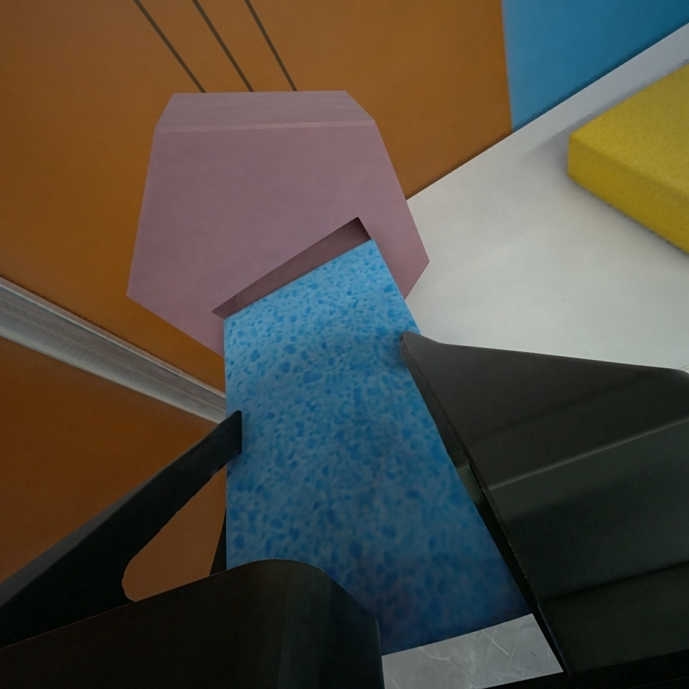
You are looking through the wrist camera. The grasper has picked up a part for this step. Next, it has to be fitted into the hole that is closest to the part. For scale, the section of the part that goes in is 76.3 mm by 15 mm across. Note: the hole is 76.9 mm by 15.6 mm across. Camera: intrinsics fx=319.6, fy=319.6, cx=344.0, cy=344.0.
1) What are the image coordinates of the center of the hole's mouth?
(290, 278)
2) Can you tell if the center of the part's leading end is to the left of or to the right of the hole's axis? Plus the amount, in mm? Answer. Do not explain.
Right, 3.8 mm
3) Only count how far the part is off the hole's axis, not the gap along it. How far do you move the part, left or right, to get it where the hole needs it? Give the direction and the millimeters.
3.8 mm left
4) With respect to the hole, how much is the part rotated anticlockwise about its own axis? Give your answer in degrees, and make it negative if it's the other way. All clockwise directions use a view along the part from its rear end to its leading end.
-2
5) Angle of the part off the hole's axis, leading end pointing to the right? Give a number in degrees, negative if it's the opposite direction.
0
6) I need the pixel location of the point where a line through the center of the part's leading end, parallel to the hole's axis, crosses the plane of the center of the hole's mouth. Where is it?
(300, 286)
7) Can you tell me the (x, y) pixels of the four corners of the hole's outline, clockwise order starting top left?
(210, 309), (358, 215), (374, 244), (235, 328)
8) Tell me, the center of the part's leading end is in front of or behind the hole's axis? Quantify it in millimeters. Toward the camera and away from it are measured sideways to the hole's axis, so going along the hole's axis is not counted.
Behind, 5.7 mm
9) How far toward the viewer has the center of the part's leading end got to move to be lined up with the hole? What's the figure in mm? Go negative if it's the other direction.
5.7
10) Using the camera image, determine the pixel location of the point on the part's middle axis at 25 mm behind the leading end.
(310, 331)
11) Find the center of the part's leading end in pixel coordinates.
(301, 289)
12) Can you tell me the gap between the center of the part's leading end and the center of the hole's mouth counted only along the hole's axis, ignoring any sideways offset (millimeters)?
2.1 mm
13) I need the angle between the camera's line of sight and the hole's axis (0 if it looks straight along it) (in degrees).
36 deg
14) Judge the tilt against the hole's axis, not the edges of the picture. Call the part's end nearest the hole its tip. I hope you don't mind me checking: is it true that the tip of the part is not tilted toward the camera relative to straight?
No
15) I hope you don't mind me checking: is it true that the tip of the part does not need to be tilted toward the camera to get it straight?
Yes
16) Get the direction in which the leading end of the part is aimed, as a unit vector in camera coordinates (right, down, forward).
[-0.23, -0.77, 0.60]
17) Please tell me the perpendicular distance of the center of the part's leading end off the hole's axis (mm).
6.8 mm
